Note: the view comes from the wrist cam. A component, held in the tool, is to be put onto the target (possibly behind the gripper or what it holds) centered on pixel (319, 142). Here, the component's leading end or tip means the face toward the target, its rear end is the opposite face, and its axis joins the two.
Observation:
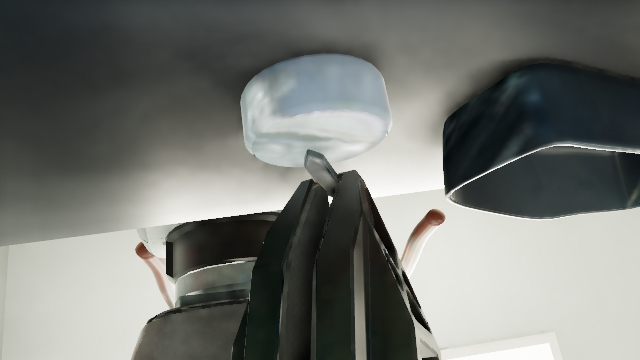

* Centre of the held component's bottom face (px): (322, 171)
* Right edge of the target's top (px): (391, 130)
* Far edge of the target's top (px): (323, 166)
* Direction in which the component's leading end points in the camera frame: [0.01, -0.84, 0.55]

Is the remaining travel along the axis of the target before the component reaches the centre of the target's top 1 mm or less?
No
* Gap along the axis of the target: 7.8 mm
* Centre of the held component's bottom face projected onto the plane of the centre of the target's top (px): (318, 141)

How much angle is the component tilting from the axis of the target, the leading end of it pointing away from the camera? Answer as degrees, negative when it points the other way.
15

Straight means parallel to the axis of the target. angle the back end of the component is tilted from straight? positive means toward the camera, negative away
+15°

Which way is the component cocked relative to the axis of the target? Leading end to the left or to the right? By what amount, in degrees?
8° right

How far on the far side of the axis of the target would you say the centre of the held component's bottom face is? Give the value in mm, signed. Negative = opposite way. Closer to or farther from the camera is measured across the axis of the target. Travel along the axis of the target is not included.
-0.4
